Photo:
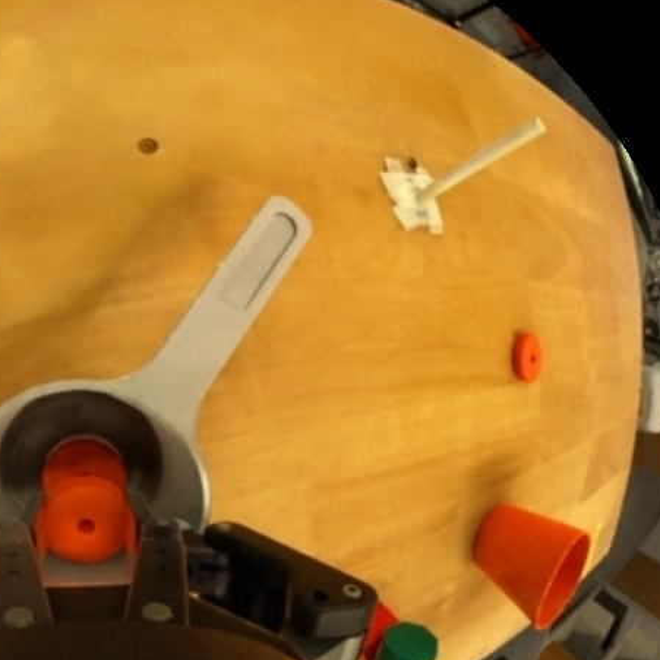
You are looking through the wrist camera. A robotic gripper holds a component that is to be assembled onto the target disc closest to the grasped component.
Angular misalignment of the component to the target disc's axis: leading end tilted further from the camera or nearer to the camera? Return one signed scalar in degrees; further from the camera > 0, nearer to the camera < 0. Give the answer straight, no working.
-7
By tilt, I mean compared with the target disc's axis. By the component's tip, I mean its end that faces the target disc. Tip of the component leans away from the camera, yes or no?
No
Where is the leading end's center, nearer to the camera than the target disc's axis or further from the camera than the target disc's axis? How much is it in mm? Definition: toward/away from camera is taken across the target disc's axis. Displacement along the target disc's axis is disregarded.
further, 12.2 mm
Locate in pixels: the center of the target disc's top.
(84, 481)
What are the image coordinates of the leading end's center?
(85, 514)
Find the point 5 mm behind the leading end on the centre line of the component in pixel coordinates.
(85, 520)
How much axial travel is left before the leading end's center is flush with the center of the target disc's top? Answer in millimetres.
7.6 mm
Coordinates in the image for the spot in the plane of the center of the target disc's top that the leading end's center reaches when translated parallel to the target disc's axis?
(84, 507)
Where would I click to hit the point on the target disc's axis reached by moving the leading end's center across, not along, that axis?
(84, 487)
